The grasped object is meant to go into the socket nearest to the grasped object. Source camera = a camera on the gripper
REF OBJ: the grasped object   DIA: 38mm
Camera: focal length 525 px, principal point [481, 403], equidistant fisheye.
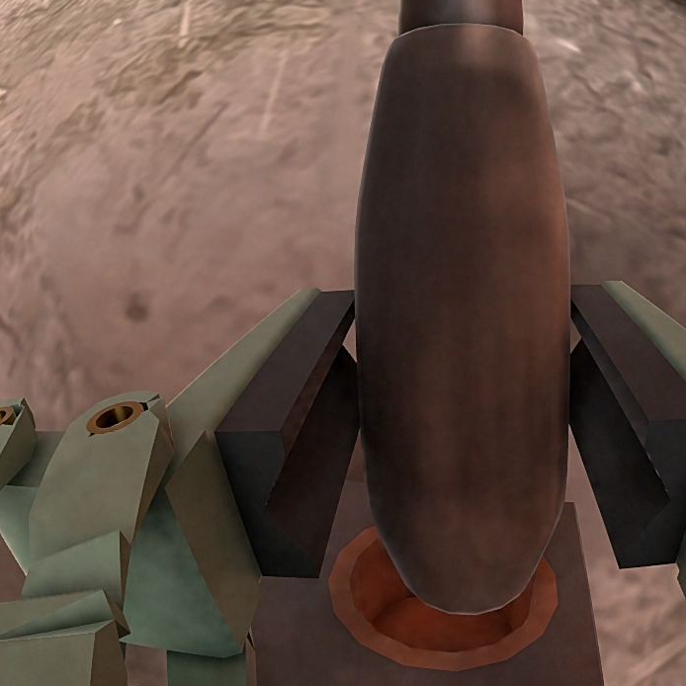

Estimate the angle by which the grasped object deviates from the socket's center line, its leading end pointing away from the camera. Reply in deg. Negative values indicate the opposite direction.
1
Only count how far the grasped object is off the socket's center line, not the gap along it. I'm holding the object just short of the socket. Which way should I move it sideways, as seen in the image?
Left.
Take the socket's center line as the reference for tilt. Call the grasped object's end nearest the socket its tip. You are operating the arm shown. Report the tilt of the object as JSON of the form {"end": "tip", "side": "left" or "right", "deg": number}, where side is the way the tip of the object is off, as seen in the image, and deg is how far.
{"end": "tip", "side": "right", "deg": 4}
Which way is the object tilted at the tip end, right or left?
Right
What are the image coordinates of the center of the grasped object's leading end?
[467, 572]
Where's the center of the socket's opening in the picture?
[443, 579]
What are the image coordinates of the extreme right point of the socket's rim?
[538, 584]
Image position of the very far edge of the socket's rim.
[449, 522]
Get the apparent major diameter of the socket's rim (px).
188 px
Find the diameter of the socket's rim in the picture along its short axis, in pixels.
128 px
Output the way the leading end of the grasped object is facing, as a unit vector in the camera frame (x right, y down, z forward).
[0.00, 0.90, 0.43]
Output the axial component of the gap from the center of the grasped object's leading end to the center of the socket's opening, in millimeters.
2.7 mm
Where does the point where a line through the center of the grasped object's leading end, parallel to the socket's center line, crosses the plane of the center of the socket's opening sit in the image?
[466, 581]
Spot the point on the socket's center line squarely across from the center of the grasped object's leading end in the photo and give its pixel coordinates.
[444, 570]
